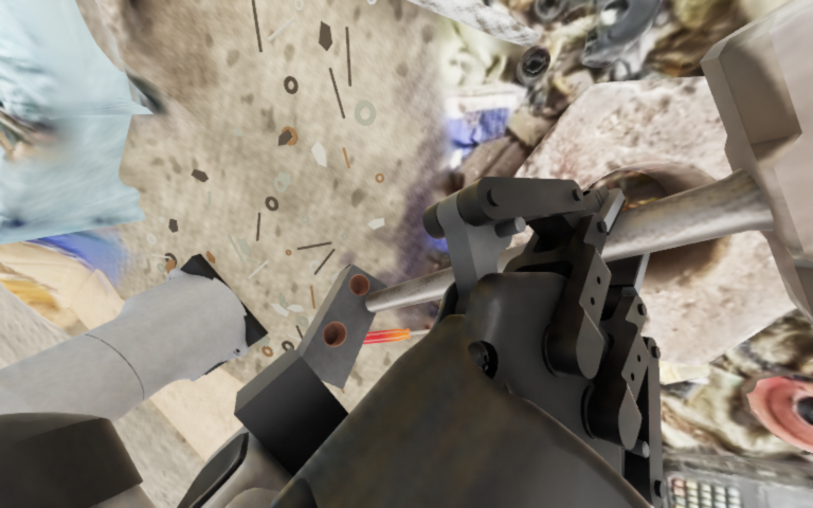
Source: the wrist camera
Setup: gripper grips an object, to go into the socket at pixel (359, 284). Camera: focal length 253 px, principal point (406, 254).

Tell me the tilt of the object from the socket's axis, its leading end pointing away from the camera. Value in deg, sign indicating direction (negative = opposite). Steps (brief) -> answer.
Leading end at (373, 302)
50 mm back along its center line: (402, 294)
If it were straight, that would be at (396, 296)
The difference has a component of 6.4 px farther from the camera
At about 0.9 px/mm, that's 6.4 / 0.9 = 7.1 mm
Its tail end leans asin(7.1 / 50) = 8° that way, so its leading end points closer to the camera
=> -8
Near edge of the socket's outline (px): (350, 287)
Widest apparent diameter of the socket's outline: 20 px
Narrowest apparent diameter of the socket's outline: 18 px
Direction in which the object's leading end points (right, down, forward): [-0.65, 0.29, 0.70]

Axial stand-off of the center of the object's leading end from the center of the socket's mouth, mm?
Hard to tell from this far: roughly 0 to 22 mm. A closer look would help.
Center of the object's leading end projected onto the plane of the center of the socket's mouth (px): (367, 304)
